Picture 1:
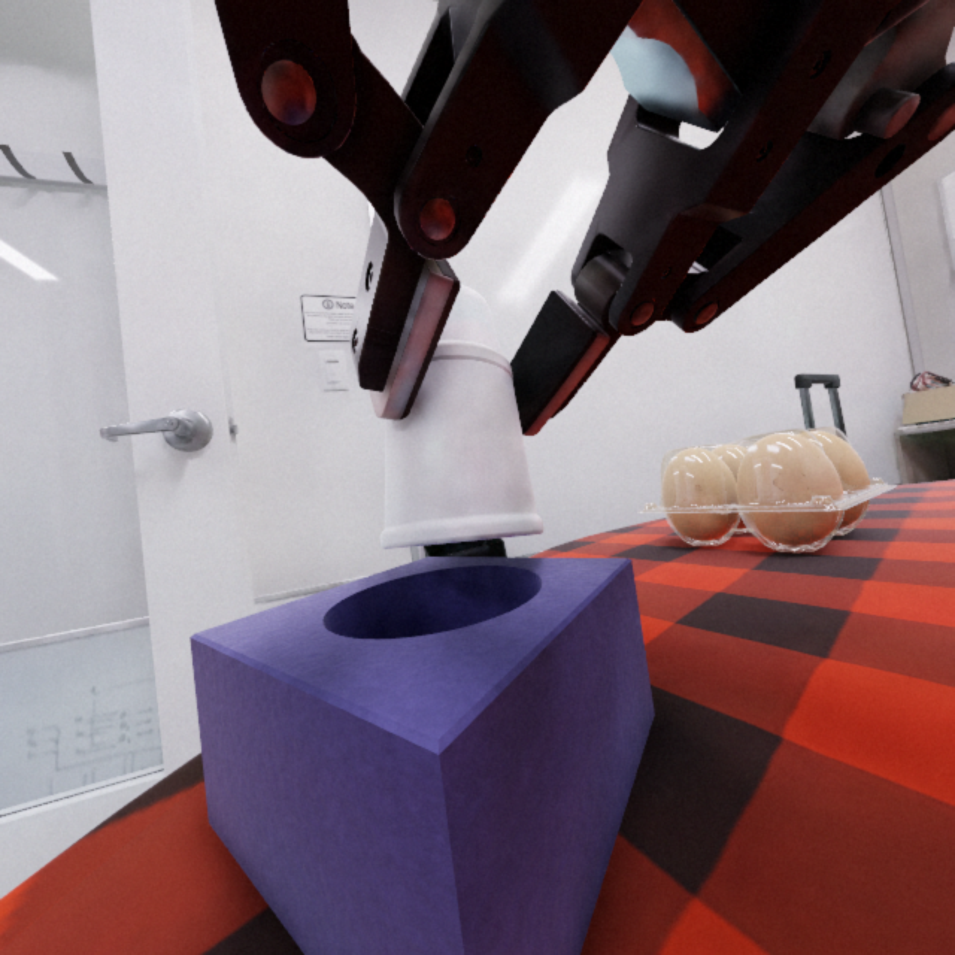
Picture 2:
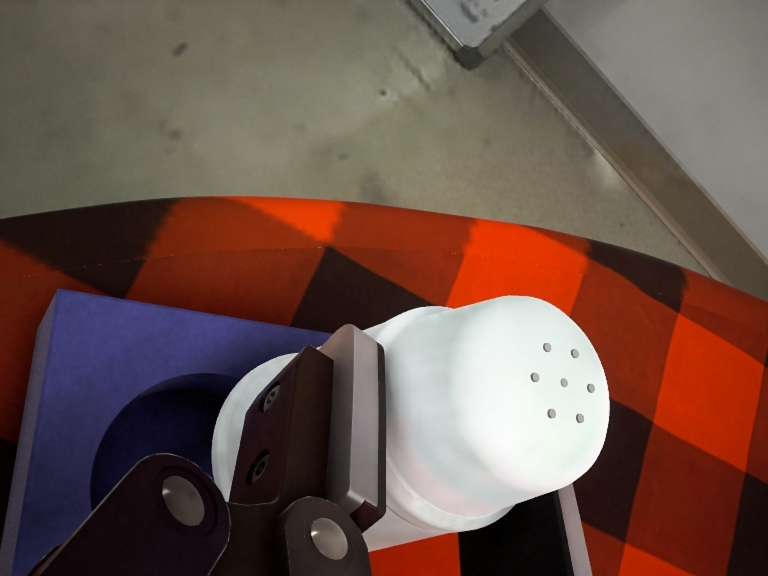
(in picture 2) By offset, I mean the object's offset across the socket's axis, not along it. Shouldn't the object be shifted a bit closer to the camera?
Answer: Yes
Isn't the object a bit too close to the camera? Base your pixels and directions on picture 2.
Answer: No
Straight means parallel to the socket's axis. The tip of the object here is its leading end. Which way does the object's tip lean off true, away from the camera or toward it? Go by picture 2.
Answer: Toward
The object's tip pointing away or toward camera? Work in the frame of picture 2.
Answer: toward
